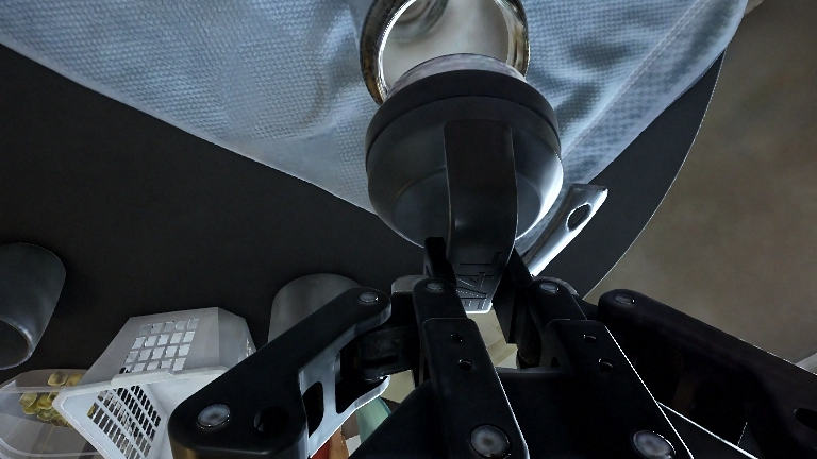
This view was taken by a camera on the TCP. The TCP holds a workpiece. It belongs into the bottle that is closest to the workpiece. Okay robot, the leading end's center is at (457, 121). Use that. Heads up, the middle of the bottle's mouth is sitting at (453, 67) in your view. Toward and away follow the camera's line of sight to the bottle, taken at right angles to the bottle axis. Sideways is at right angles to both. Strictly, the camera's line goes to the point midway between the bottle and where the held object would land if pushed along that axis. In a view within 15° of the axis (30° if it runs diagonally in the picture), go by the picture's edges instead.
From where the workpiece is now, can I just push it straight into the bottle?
Not yet. Swing the workpiece's tail end 16° right and 9° towards the camera, pivoting on its leading end. Shift the workpiece 11.0 mm right and 10.1 mm towards the camera. Then push it straight in.
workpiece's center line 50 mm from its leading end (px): (465, 210)
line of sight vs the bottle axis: 23°
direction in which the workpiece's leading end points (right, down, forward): [0.00, -0.82, 0.58]
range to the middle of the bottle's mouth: 22.8 cm
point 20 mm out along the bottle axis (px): (464, 82)
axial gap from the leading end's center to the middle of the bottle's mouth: 26.8 mm
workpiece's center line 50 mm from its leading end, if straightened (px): (489, 180)
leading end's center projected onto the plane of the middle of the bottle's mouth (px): (444, 97)
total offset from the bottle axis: 15.0 mm
